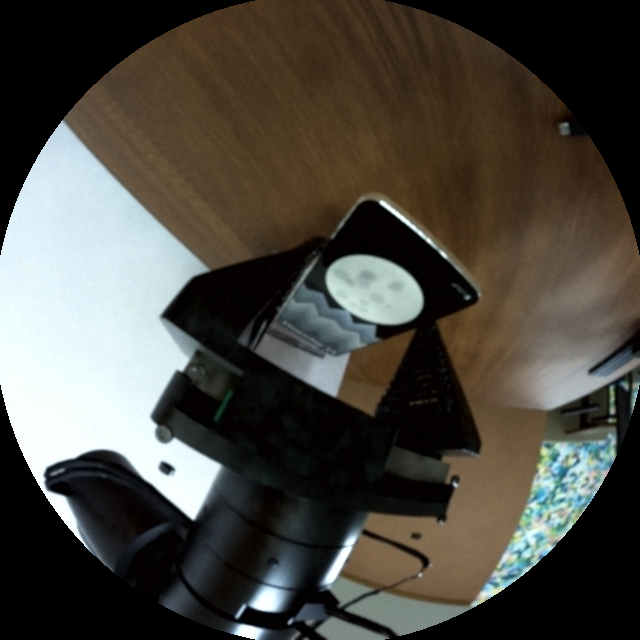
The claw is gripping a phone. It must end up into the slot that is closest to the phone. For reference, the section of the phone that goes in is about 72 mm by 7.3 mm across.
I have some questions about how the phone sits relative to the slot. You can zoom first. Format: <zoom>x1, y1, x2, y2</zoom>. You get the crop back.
<zoom>200, 170, 510, 480</zoom>
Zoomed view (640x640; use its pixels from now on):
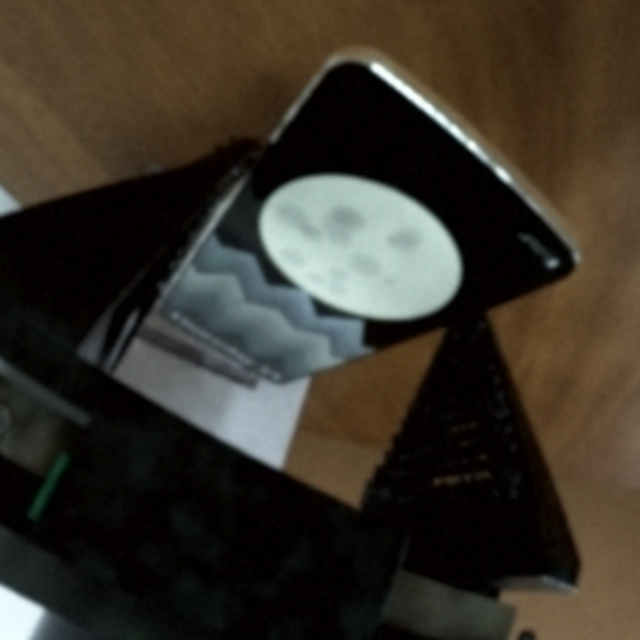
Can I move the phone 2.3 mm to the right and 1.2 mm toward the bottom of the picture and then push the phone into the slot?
Not yet. That move goes the wrong way. Tilt the phone's tail end 2° toward the bottom of the picture, pivoting on its leading end. Twist it 6° anticlockwise, as seen from its tail end. Shift the phone 2.3 mm to the left and 1.2 mm toward the bottom of the picture. Then slide it straight in.
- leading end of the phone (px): [219, 345]
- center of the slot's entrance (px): [199, 357]
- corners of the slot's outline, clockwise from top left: [140, 322], [260, 376], [255, 391], [134, 336]
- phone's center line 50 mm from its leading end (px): [260, 317]
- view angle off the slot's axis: 17°
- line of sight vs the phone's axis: 23°
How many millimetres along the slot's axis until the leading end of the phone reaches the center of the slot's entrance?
Unclear from this far: probably 9 to 35 mm. A closer look would help.
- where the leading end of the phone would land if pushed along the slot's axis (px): [203, 355]
